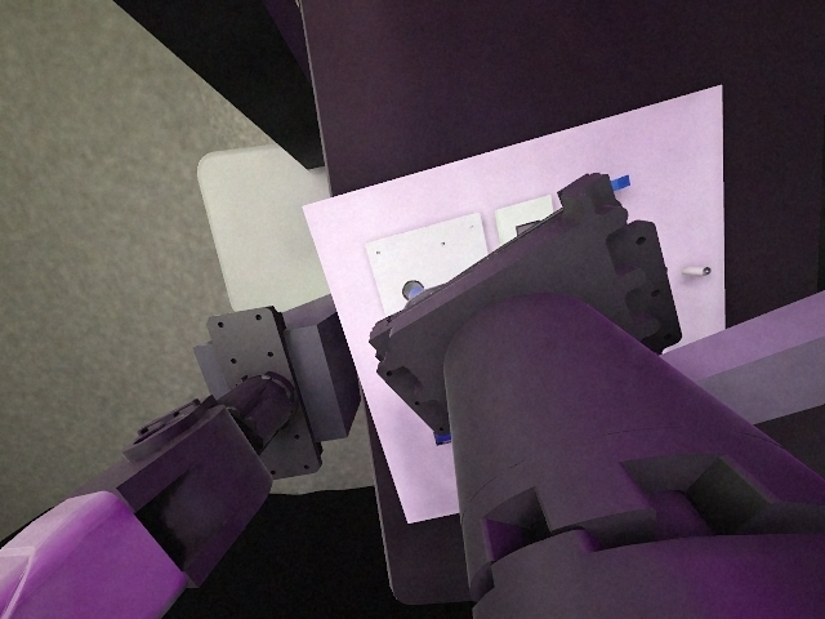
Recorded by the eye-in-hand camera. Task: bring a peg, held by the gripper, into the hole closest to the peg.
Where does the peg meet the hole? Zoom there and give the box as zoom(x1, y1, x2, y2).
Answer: zoom(350, 230, 480, 360)
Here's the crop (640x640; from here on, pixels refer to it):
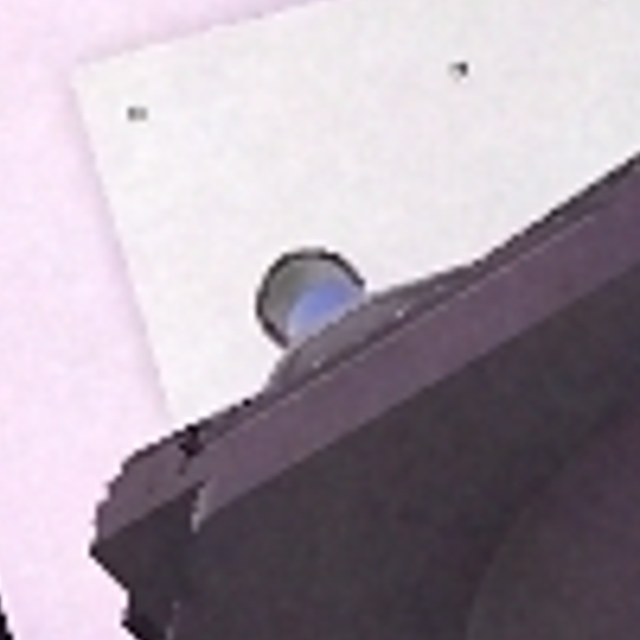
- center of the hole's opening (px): [310, 304]
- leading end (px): [334, 322]
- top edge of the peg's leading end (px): [335, 279]
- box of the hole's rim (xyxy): [265, 258, 357, 348]
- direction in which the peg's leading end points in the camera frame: [-0.13, -0.36, 0.93]
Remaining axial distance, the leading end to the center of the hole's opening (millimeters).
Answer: Can't tell exactly from nearly end-on: about 12 to 37 mm. A side view would help.
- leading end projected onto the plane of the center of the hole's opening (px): [331, 305]
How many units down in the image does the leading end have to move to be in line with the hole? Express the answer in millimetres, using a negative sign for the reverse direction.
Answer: -0.3
